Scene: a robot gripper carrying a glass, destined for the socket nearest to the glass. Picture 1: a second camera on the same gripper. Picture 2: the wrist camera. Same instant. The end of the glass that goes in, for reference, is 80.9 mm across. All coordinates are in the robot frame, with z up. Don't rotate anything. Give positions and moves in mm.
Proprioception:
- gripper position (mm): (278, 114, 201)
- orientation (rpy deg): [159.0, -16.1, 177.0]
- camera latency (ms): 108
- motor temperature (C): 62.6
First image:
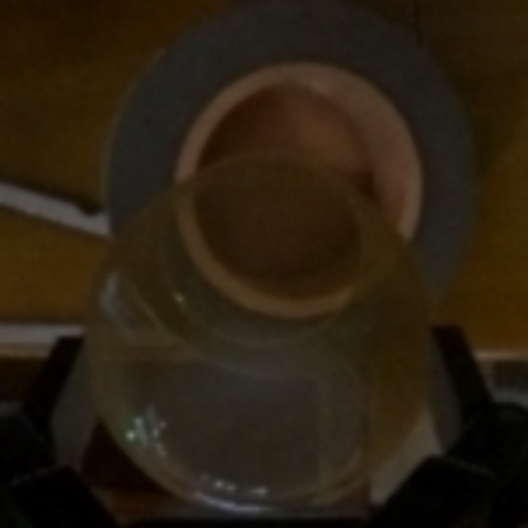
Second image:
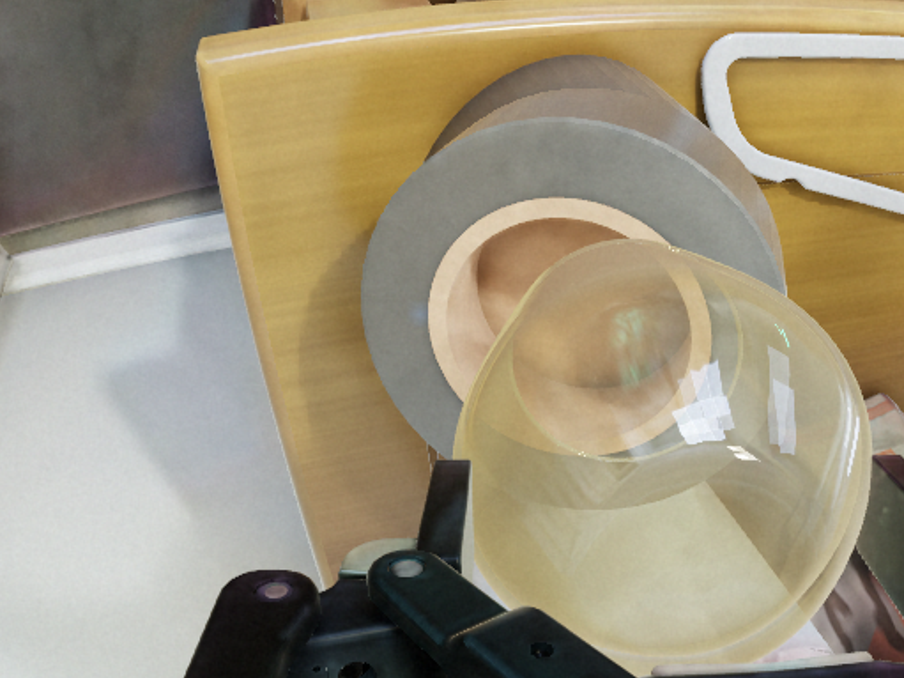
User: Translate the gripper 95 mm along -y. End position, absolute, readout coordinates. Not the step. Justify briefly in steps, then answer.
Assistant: Now at (278, 114, 201)
Move by (0, -95, 0)
x: 278 + 0 = 278
y: 114 - 95 = 19
z: 201 + 0 = 201
Answer: (278, 19, 201)

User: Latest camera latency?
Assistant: 108 ms
